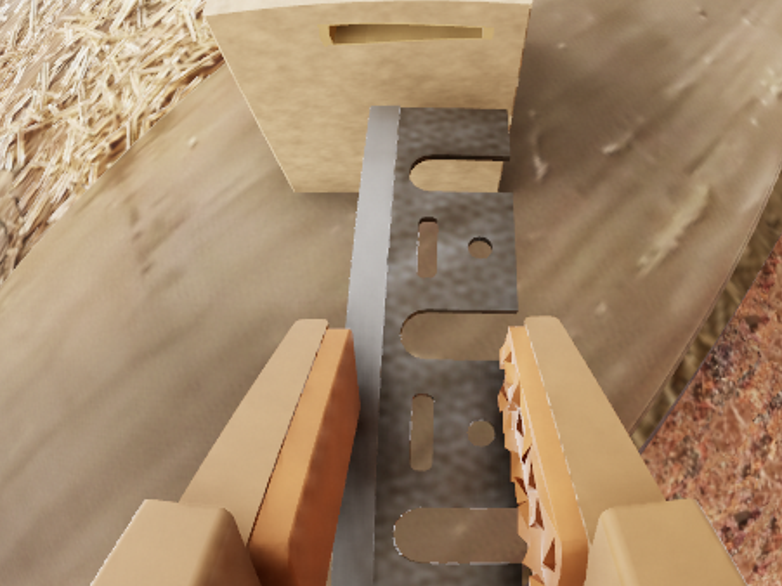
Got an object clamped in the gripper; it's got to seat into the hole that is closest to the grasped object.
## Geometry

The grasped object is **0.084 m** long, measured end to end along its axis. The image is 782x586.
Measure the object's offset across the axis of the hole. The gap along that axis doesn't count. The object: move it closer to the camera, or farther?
Closer

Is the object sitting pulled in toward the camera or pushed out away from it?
Pushed out away from the camera, 9.4 mm.

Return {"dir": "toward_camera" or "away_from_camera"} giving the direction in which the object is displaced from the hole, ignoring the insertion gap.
{"dir": "away_from_camera"}

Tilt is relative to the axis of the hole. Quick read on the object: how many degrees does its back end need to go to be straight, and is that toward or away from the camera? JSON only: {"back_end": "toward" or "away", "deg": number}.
{"back_end": "away", "deg": 6}

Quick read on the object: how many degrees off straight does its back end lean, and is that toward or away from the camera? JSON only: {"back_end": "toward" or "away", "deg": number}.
{"back_end": "toward", "deg": 6}

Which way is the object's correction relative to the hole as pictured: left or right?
Left

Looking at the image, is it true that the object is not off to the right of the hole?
No
